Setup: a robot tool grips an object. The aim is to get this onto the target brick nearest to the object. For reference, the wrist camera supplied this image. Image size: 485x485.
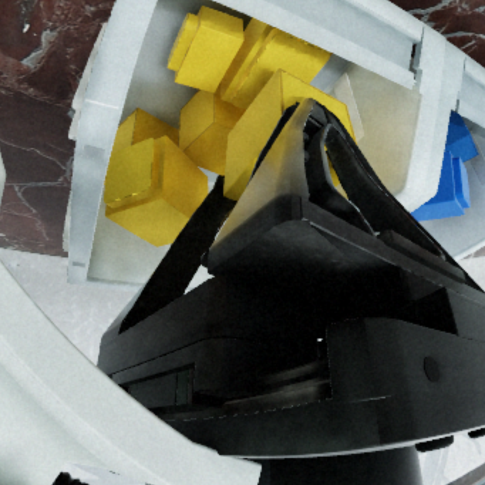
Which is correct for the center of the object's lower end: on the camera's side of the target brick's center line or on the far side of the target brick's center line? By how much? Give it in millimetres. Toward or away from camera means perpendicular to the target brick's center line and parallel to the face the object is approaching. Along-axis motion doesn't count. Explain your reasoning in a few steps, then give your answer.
Leading end at (285, 119), target brick at (278, 80)
Gap along the axis ≈ 17.1 mm
Pushed straight on, it lands at (280, 90)
Its miss has a component of 9.7 px away from the camera
Scale that way ≈ 1.7 px/mm
Offset = 9.7 / 1.7 = 5.7 mm
Answer: far side, 5.7 mm
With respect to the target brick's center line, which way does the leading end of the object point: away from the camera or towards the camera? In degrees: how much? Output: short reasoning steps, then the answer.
If it were straight, the object would be seen about 49° from end-on
It's seen about 40° from end-on
Its rear end leans 49 - 40 = 9° towards the camera, so its leading end points away from the camera
Answer: away, 9°
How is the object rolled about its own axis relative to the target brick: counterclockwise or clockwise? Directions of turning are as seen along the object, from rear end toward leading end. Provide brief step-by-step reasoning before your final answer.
Across its leading end, its midline runs from (251, 103) to (317, 135)
Matched to the target brick, that would run from (249, 105) to (319, 133)
So it's rolled about 4° clockwise
Answer: clockwise
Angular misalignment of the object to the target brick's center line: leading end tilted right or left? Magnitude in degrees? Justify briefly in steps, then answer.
Leading end at (285, 119)
10 mm back along its center line: (287, 136)
If it were straight, that would be at (289, 139)
The difference has a component of 1.8 px left
At about 2.64 px/mm, that's 1.8 / 2.64 = 0.7 mm
Its rear end leans asin(0.7 / 10) = 4° that way, so its leading end points right
Answer: right, 4°
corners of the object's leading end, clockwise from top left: (278, 67), (346, 104), (291, 162), (227, 134)
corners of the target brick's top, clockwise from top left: (276, 31), (334, 54), (281, 120), (228, 105)
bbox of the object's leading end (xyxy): [227, 67, 346, 162]
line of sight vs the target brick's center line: 43°
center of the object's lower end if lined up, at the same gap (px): (284, 110)
